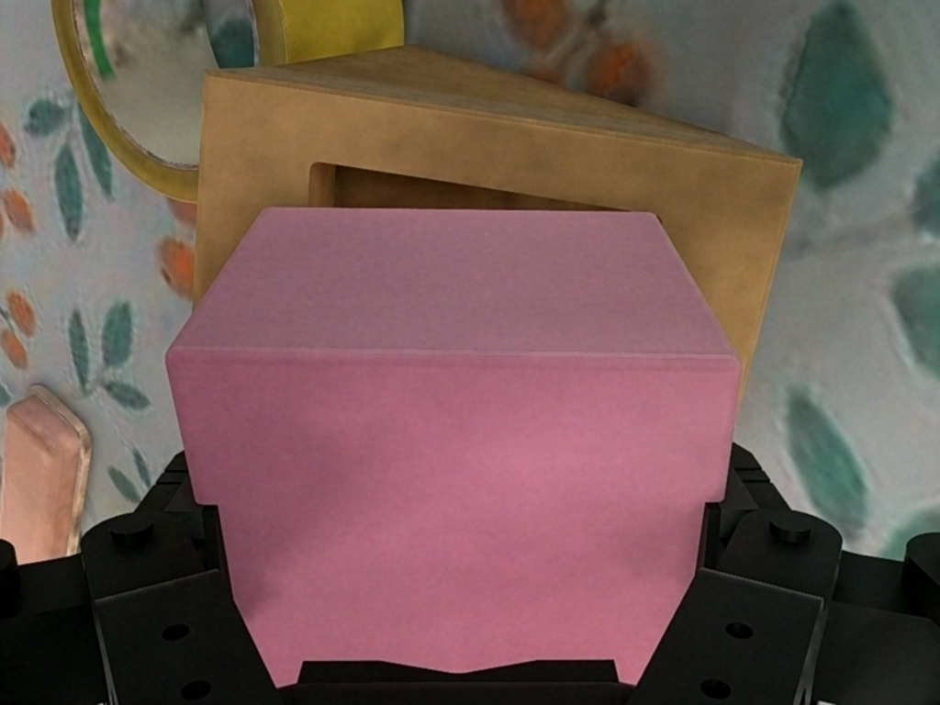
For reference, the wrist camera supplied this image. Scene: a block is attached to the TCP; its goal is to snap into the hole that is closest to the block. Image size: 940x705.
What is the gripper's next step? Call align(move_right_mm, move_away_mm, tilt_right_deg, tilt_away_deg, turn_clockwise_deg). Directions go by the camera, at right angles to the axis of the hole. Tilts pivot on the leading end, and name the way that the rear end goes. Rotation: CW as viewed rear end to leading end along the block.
align(0.7, 1.1, -1, -10, 8)
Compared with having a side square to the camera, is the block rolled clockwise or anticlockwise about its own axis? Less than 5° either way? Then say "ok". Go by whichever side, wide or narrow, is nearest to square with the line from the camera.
ok
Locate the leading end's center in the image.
[463, 374]
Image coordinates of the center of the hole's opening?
[467, 354]
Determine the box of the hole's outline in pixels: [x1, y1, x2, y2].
[284, 161, 671, 525]
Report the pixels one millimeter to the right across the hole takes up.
4.7
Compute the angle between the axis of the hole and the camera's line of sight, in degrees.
18
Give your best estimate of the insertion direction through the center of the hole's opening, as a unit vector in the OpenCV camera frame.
[0.01, -0.31, 0.95]
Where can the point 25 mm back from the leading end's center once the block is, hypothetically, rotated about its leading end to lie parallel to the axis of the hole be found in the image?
[460, 424]
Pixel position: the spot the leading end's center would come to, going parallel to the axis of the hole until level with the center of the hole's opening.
[464, 349]
